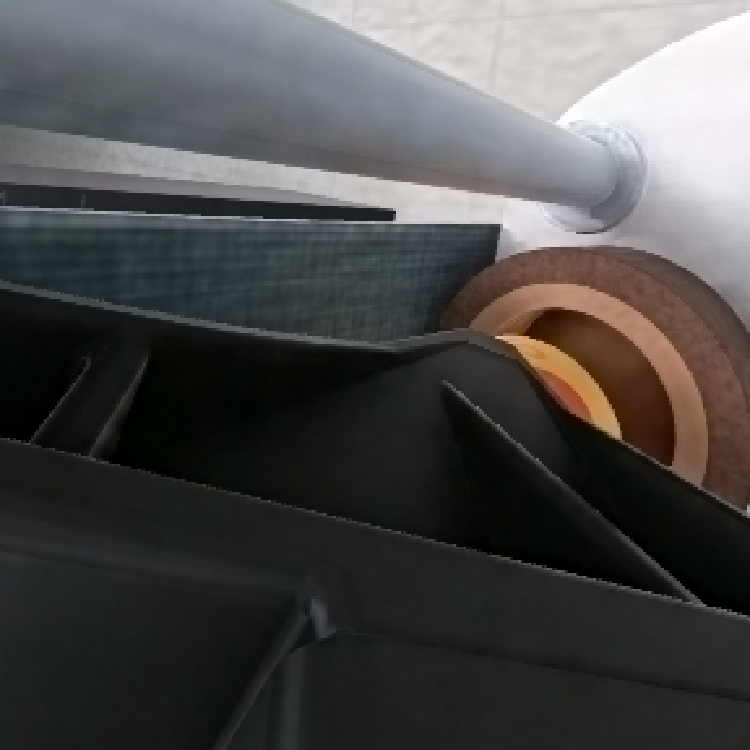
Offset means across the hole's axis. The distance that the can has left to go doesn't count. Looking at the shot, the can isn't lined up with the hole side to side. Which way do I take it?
Right
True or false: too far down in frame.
True
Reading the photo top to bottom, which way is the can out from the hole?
Toward the bottom
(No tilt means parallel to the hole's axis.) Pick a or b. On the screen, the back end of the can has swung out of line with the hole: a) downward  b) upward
b
